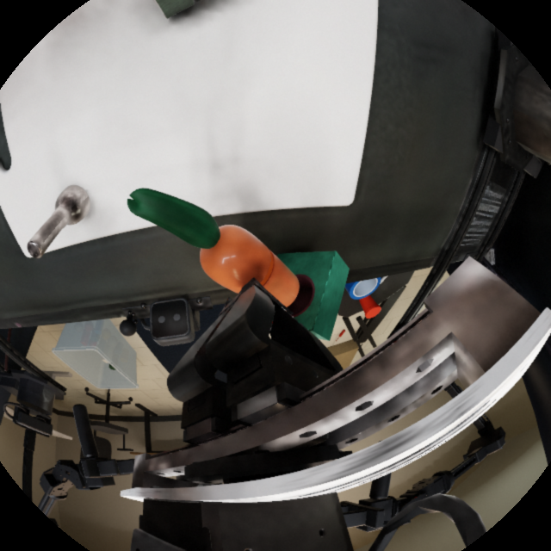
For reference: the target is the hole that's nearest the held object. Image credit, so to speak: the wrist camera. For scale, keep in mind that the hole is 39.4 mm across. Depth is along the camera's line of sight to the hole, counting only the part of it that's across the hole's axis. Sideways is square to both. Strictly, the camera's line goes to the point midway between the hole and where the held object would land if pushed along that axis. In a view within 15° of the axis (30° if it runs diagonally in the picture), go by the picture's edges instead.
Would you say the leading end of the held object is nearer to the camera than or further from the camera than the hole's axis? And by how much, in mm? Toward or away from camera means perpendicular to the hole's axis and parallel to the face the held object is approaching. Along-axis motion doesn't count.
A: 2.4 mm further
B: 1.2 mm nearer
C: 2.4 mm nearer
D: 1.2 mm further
C

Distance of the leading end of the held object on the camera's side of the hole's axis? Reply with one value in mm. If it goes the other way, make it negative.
+2.4

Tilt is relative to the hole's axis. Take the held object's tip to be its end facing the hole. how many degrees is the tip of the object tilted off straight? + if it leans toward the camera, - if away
-5°

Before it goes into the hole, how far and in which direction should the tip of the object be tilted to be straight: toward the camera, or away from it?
5° toward the camera

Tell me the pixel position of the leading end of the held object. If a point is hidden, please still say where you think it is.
x=281, y=290

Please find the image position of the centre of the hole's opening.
x=293, y=295

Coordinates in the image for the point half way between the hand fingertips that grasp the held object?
x=251, y=284

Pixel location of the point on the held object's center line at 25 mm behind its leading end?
x=263, y=277

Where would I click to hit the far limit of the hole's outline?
x=280, y=286

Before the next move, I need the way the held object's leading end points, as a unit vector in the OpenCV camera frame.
[0.56, 0.42, 0.71]

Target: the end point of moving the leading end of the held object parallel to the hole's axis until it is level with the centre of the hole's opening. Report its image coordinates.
x=293, y=299

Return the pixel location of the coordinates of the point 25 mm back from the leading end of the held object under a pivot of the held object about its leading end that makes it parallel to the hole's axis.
x=261, y=276

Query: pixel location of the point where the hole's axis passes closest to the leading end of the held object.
x=281, y=286
